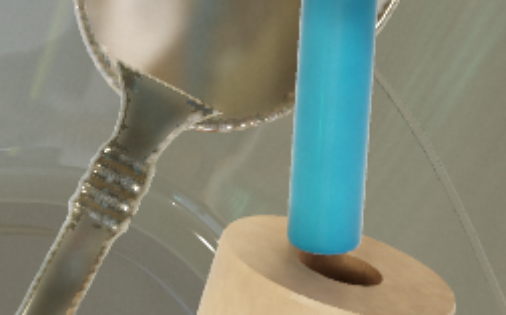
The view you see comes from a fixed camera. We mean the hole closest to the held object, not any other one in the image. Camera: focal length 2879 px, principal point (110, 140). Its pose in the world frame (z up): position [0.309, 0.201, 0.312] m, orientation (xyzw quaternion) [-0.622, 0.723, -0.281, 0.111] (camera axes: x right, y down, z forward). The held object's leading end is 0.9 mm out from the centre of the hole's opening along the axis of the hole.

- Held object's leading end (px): (323, 247)
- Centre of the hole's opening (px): (339, 266)
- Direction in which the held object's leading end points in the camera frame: [-0.04, 0.97, 0.26]
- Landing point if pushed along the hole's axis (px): (320, 255)
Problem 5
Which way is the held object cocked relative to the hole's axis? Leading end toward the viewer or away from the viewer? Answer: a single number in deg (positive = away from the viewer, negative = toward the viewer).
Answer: -1
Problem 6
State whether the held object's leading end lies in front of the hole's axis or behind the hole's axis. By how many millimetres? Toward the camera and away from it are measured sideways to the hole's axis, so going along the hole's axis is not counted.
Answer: Behind, 1.3 mm
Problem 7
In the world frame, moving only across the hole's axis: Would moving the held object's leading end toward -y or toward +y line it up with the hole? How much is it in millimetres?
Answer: -y, 1.2 mm
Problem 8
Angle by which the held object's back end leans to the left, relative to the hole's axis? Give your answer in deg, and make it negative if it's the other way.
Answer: +13
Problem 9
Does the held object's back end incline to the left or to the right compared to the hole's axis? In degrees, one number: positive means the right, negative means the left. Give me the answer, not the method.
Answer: -13
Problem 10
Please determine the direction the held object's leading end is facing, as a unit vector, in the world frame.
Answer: [-0.67, 0.04, -0.74]
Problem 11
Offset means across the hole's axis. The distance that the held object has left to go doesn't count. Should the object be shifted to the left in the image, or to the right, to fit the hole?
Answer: It should be shifted to the right.
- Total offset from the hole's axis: 2.4 mm
